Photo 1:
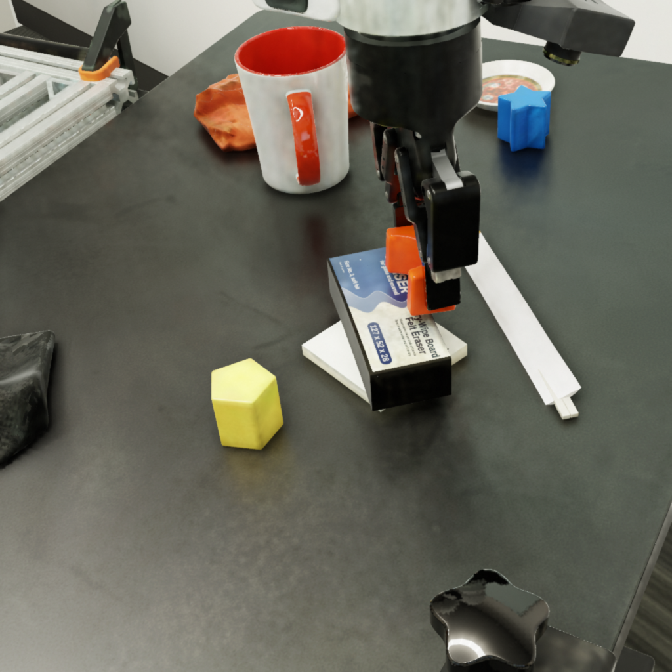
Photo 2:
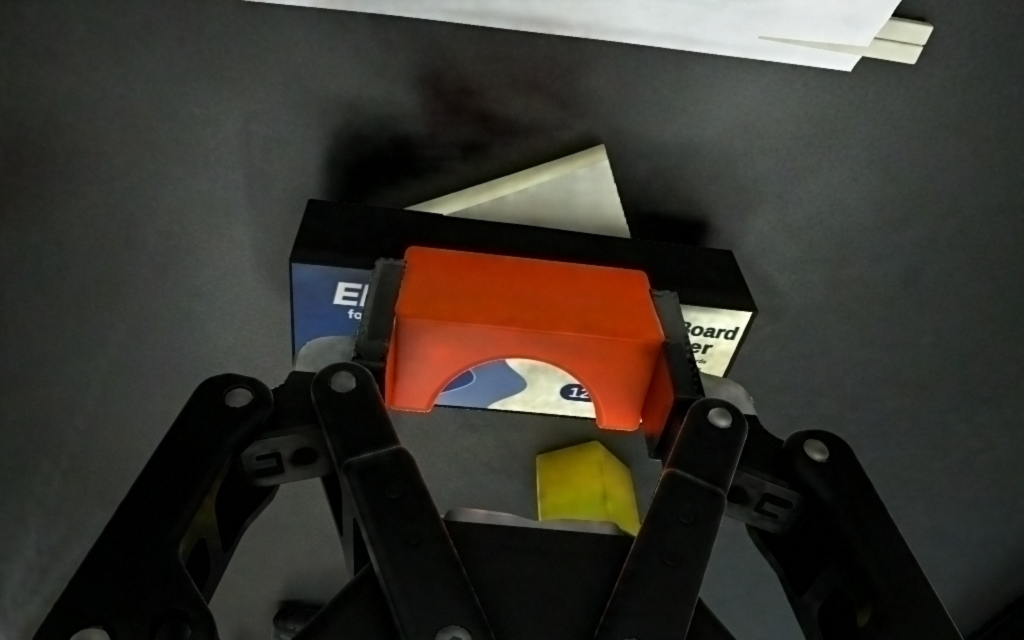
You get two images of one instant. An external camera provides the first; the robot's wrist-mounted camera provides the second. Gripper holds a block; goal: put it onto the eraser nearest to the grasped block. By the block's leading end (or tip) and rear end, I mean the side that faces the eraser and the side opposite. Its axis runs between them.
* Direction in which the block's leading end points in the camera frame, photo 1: [0.00, 0.80, 0.59]
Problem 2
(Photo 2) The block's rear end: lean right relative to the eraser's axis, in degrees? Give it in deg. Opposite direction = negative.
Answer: -1
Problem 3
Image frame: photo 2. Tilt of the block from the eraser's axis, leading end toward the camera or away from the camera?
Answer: Away
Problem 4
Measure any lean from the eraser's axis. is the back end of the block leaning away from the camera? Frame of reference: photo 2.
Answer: no
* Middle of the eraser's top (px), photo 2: (520, 355)
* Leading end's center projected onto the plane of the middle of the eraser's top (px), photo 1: (419, 294)
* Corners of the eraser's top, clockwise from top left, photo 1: (327, 257), (399, 243), (453, 359), (370, 376)
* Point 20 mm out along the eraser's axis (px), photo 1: (384, 280)
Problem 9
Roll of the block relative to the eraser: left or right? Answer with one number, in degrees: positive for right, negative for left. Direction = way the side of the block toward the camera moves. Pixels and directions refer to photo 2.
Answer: -1
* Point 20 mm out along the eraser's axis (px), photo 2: (523, 407)
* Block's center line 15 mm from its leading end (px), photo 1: (420, 268)
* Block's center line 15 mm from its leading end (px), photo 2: (521, 338)
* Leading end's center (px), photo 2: (520, 304)
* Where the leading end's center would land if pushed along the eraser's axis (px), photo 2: (519, 291)
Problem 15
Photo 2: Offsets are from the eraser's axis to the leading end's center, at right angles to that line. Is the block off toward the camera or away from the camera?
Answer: toward the camera
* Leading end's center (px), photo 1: (419, 287)
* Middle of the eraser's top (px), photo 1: (386, 305)
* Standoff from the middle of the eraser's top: 5 mm
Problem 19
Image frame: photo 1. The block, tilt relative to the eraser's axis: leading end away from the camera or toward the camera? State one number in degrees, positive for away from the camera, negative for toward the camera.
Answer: -3
